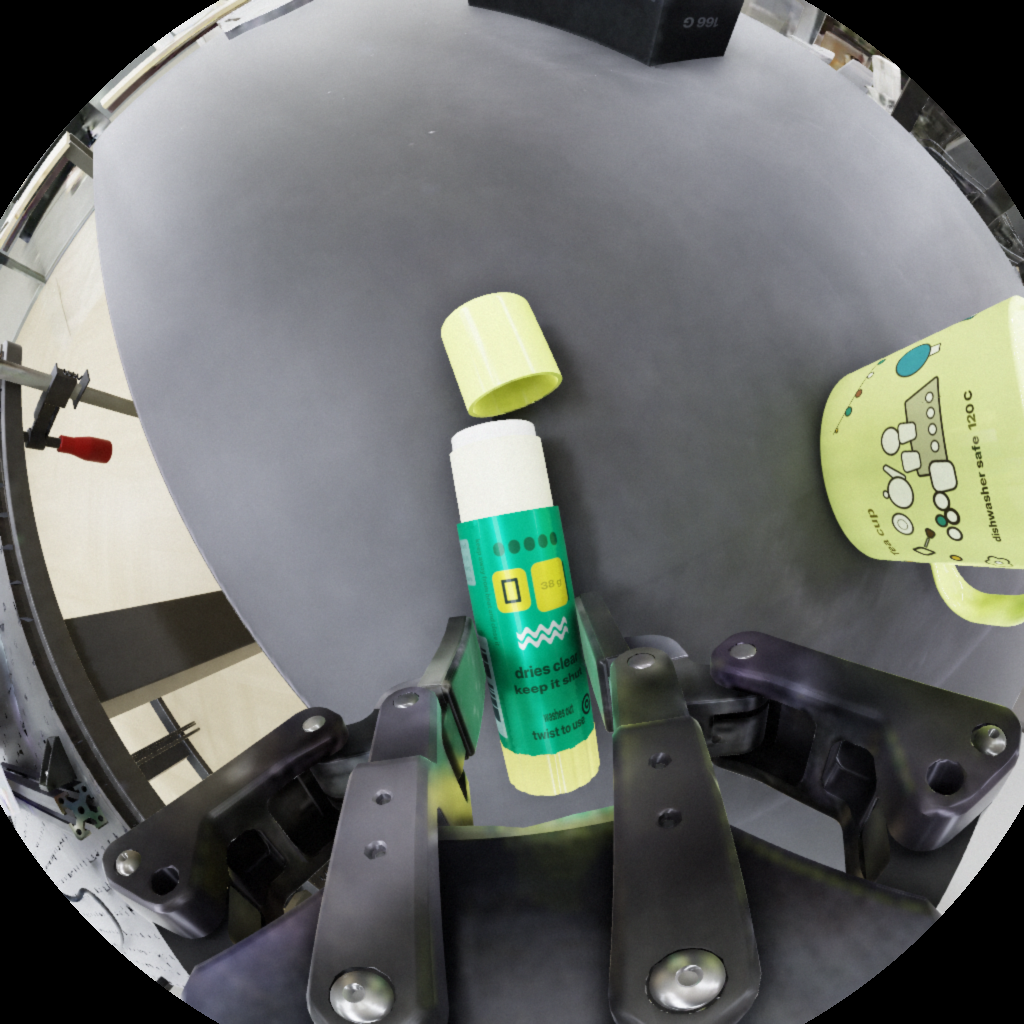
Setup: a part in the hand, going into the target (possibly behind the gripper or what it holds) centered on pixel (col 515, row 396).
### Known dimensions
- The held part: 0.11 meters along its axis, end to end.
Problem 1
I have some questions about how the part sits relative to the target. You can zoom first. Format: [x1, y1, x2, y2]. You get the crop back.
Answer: [270, 240, 730, 700]
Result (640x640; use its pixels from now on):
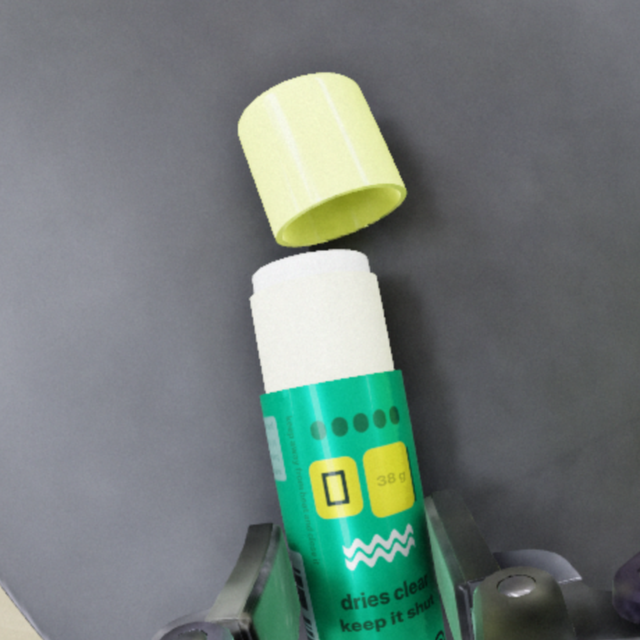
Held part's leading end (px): (309, 266)
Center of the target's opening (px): (342, 217)
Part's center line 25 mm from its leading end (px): (330, 382)
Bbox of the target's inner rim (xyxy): [282, 187, 400, 244]
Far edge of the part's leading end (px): (316, 278)
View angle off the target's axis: 73°
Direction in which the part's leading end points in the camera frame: [-0.18, -0.98, 0.04]
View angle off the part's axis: 76°
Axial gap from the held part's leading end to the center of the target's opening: 8.6 mm
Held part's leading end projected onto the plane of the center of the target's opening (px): (295, 230)

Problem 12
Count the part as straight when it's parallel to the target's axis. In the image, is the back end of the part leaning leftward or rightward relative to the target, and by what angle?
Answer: Leftward, 10°

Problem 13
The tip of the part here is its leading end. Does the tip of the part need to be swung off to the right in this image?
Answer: No.

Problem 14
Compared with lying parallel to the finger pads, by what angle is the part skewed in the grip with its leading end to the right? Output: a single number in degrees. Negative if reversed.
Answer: 1

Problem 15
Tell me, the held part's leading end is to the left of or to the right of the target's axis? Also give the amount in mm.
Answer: Left, 10.4 mm

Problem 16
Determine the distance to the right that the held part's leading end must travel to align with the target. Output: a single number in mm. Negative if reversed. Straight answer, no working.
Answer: 10.4

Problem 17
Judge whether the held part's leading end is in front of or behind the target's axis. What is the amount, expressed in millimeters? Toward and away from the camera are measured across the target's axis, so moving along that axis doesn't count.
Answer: In front, 2.7 mm
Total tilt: 10°
